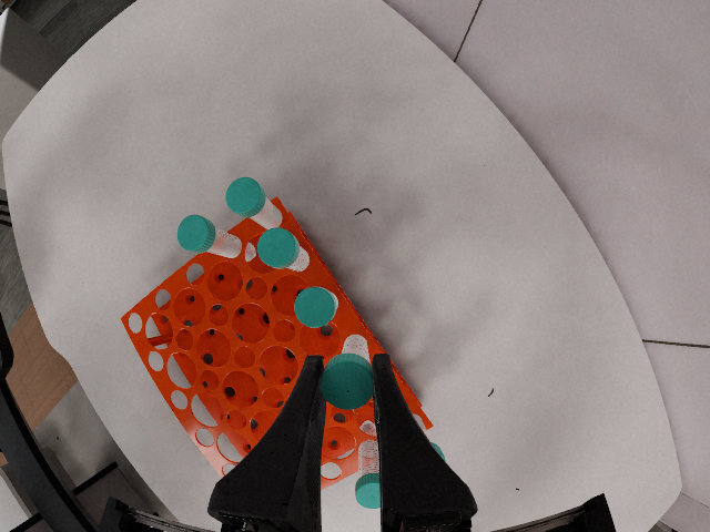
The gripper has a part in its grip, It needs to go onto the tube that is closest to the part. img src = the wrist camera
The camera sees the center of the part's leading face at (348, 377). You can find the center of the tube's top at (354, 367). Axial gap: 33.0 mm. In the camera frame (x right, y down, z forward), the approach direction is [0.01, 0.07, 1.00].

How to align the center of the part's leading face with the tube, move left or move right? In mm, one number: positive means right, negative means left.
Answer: 2.1
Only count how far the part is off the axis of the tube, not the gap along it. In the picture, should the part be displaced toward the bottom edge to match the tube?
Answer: Yes
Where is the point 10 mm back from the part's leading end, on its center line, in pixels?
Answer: (347, 386)
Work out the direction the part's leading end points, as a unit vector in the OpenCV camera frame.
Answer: [0.03, -0.02, 1.00]
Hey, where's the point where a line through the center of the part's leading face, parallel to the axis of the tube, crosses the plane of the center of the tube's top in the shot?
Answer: (350, 360)
